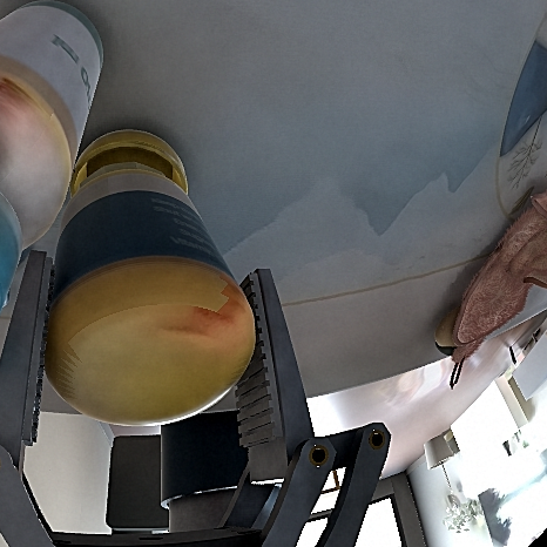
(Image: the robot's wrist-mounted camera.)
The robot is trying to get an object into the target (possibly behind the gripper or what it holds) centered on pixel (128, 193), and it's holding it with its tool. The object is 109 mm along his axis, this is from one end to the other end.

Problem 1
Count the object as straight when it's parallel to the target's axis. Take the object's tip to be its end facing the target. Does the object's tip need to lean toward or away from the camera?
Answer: It needs to lean toward the camera.

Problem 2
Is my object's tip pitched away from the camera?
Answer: Yes.

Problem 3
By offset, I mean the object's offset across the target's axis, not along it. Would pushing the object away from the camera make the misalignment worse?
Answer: Yes

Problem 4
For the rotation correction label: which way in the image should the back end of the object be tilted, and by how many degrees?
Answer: Left, 6°

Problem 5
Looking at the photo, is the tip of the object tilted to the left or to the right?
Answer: To the left.

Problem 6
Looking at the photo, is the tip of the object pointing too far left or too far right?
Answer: It's pointing too far left.
